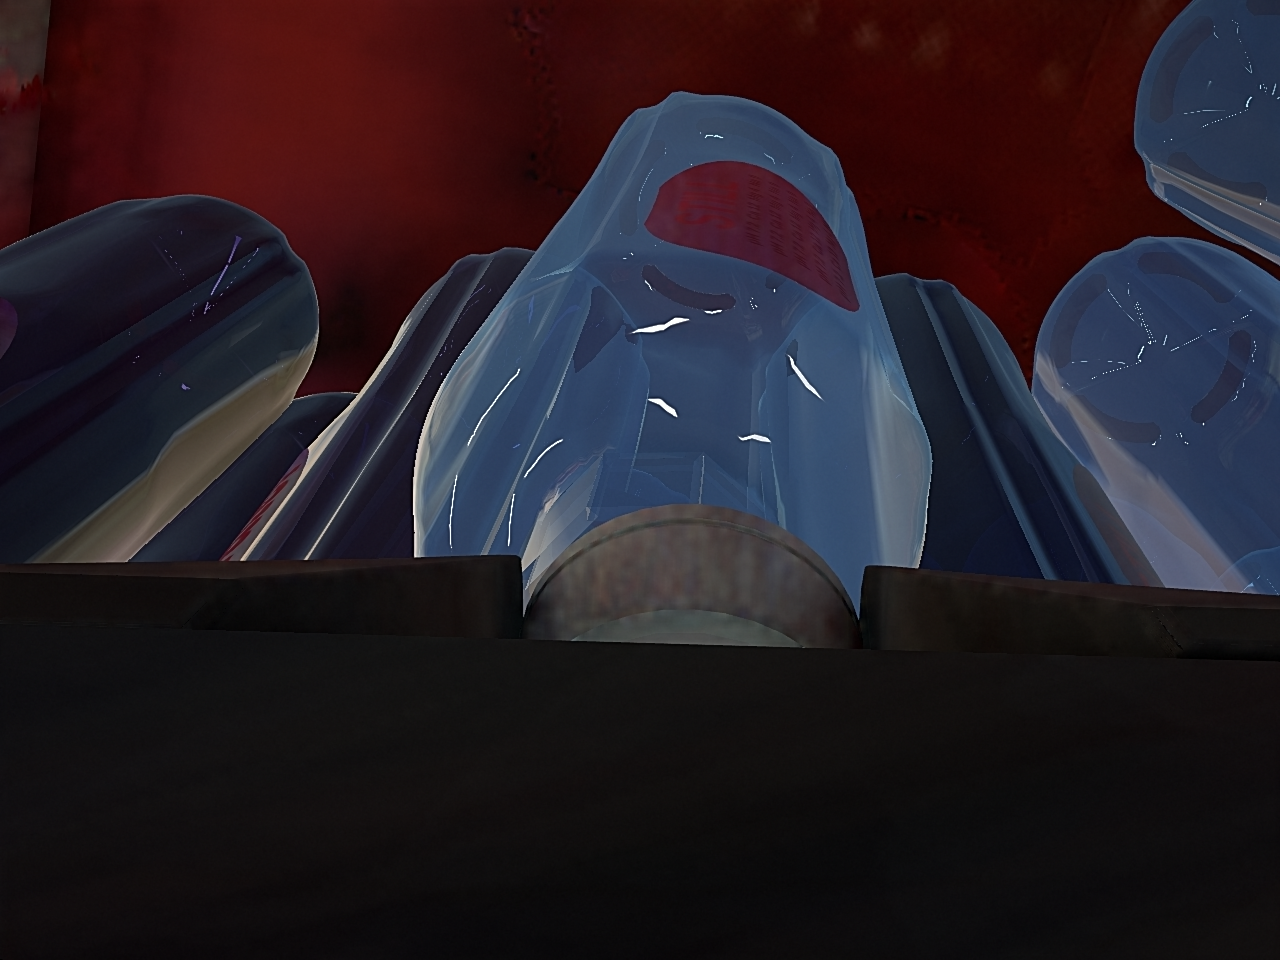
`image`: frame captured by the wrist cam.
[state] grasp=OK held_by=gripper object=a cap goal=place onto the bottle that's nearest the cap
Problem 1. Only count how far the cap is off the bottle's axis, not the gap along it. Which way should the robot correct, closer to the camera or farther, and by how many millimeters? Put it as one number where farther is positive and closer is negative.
-1.2 mm
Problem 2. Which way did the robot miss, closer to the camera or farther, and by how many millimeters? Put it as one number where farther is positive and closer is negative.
+1.2 mm
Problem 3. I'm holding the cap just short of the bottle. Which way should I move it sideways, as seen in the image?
Left.
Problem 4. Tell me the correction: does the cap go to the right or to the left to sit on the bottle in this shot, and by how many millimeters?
To the left, 4.3 millimeters
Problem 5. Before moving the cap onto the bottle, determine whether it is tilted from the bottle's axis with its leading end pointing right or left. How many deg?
1° left
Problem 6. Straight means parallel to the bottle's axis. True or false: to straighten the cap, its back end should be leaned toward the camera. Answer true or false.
true
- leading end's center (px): (690, 658)
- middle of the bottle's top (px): (647, 630)
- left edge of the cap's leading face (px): (519, 638)
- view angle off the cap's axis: 30°
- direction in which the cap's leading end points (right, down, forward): [0.05, -0.39, 0.92]
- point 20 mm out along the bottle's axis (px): (630, 735)
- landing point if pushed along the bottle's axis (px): (691, 647)
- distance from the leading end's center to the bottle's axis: 4.5 mm
